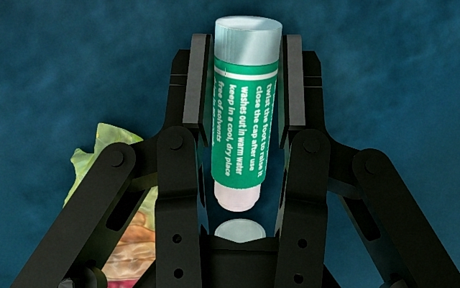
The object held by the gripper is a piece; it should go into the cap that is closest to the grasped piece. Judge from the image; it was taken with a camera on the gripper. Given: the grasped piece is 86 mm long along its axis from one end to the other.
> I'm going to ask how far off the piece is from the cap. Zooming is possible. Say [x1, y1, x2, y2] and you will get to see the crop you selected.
[120, 38, 370, 288]
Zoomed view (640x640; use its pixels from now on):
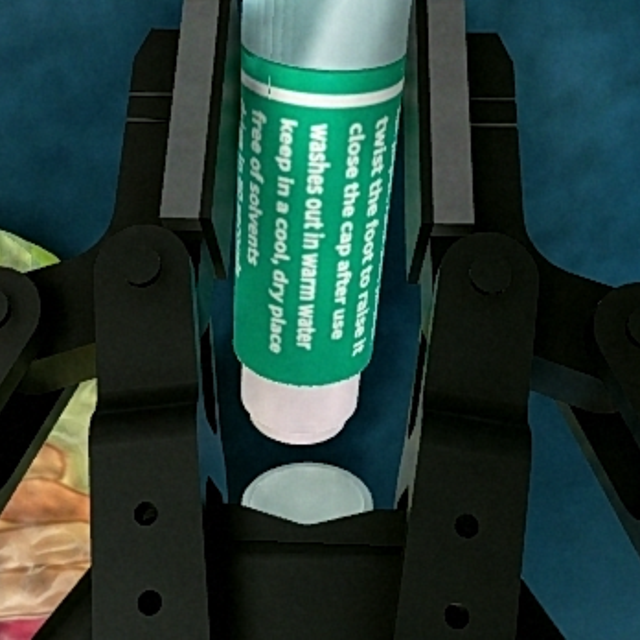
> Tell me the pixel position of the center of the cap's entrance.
(306, 500)
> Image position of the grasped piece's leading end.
(297, 413)
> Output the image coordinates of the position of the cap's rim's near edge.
(307, 538)
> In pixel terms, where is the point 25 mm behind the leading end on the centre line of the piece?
(305, 304)
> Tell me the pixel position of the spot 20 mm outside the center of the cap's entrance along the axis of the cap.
(305, 416)
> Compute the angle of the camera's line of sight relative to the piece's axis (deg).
51 deg
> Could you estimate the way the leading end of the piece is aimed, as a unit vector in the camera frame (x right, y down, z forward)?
[-0.05, 0.86, 0.50]
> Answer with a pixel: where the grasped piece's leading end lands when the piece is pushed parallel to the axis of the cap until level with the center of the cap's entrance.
(299, 493)
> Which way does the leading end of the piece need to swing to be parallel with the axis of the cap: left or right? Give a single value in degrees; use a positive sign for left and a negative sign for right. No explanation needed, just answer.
-4
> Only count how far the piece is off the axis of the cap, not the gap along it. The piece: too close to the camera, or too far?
Too far
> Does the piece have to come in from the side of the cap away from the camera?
Yes
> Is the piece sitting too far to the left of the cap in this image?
Yes
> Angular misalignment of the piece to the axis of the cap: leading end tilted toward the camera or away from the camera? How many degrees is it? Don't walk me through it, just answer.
Away, 6 deg
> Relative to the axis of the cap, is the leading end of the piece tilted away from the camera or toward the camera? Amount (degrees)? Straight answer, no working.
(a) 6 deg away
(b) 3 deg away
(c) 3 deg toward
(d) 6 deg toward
a
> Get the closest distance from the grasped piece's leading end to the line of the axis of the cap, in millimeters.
2.8 mm
